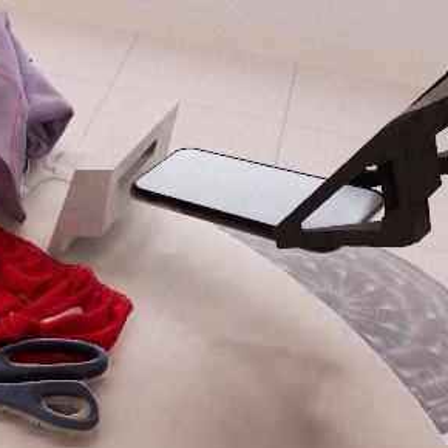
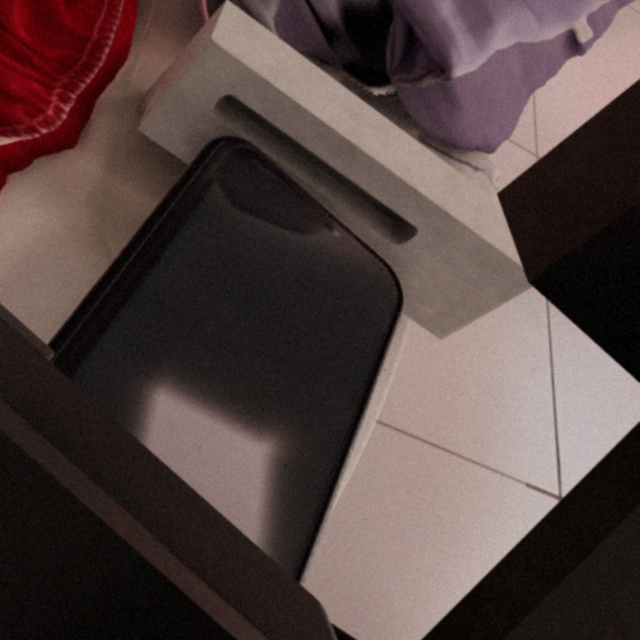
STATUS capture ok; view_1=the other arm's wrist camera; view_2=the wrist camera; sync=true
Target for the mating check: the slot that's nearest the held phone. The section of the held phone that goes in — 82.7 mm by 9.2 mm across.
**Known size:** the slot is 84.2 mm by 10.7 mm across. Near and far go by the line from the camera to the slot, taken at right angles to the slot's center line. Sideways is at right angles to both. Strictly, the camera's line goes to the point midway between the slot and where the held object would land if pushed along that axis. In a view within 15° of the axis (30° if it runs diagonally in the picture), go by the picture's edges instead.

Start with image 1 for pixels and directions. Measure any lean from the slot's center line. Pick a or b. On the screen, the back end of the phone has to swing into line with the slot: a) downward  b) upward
b
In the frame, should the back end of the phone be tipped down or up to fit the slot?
up
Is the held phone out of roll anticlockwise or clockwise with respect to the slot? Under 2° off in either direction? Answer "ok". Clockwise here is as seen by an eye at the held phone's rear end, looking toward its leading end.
ok
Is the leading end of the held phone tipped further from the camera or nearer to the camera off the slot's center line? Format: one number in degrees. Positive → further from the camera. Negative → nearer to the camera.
+8
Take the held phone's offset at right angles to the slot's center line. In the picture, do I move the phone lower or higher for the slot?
Move it higher in the picture.
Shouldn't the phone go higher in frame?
Yes
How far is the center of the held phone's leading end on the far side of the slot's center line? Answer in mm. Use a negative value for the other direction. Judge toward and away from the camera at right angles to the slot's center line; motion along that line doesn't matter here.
+5.0
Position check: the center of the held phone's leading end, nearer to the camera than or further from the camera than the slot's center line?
Further
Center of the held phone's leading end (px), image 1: (151, 170)
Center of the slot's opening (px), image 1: (136, 166)
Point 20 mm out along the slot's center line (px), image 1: (162, 166)
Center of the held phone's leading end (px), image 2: (314, 206)
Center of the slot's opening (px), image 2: (316, 172)
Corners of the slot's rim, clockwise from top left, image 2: (226, 91), (421, 231), (398, 248), (207, 112)
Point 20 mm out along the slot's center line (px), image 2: (310, 209)
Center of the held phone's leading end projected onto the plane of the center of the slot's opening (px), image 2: (317, 185)
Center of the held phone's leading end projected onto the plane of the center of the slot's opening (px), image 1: (137, 170)
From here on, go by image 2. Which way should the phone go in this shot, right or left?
It should go left.
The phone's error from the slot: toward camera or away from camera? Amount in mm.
Away from camera, 5.4 mm.
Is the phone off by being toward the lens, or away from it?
Away from the lens, 5.4 mm.
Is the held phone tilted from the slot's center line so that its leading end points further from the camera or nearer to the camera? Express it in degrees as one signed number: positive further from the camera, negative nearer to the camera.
0
